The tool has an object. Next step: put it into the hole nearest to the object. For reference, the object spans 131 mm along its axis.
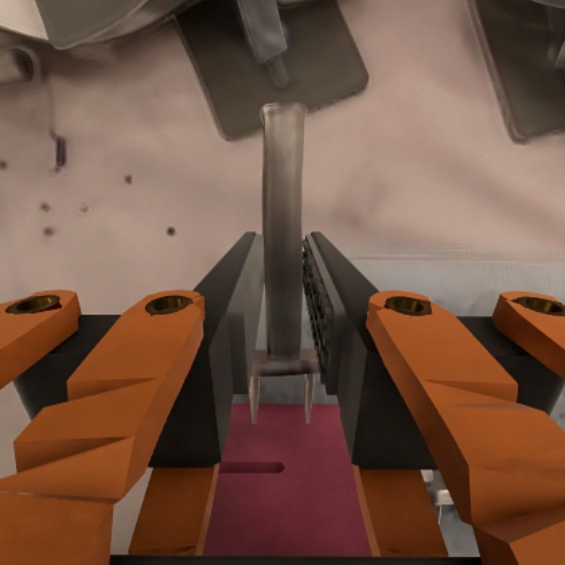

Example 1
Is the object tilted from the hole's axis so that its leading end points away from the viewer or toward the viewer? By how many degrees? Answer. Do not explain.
15° away
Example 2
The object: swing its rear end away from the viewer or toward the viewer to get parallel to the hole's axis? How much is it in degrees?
15° away
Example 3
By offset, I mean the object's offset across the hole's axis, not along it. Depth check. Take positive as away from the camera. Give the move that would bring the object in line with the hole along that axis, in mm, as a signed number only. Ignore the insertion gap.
-16.0
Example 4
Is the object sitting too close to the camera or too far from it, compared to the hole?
Too far
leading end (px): (280, 422)
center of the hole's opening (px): (245, 467)
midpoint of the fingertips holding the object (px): (283, 260)
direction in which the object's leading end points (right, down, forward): [0.00, 0.98, 0.19]
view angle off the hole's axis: 59°
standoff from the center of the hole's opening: 9.6 mm
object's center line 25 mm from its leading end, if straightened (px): (280, 367)
